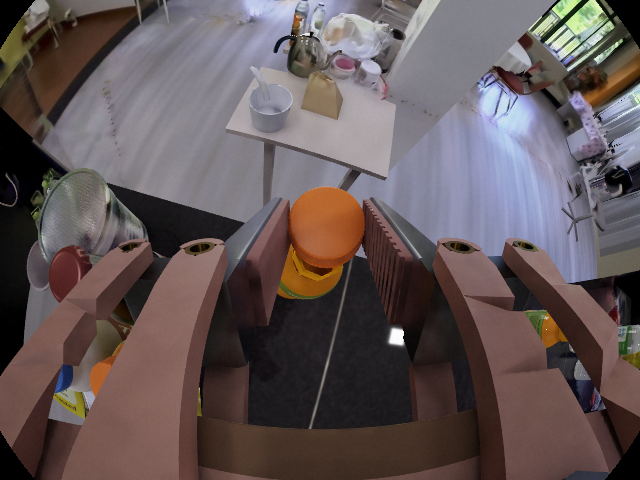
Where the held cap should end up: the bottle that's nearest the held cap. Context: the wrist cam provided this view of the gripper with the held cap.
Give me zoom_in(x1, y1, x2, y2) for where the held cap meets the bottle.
zoom_in(250, 180, 390, 320)
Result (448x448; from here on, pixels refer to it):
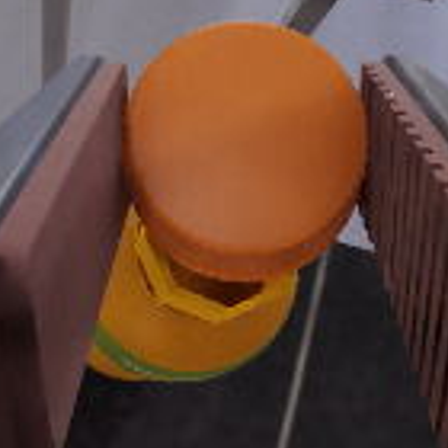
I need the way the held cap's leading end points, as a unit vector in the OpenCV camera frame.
[0.02, 0.22, 0.98]
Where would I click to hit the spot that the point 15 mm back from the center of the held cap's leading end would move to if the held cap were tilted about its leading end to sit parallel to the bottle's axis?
(272, 137)
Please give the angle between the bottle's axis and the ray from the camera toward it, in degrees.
16°
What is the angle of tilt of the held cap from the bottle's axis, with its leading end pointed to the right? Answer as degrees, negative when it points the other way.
+13
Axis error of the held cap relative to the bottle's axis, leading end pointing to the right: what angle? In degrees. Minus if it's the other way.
+13
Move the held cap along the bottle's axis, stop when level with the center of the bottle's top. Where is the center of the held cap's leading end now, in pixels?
(218, 194)
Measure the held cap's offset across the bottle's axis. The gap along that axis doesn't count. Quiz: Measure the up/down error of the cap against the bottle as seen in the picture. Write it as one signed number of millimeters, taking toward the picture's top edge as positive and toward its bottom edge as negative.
+6 mm
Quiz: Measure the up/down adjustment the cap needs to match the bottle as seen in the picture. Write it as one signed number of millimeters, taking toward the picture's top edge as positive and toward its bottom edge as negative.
-6 mm
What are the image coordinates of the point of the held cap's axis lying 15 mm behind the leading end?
(245, 136)
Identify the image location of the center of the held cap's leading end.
(244, 167)
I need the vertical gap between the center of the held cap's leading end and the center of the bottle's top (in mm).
18 mm
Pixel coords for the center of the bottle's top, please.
(228, 232)
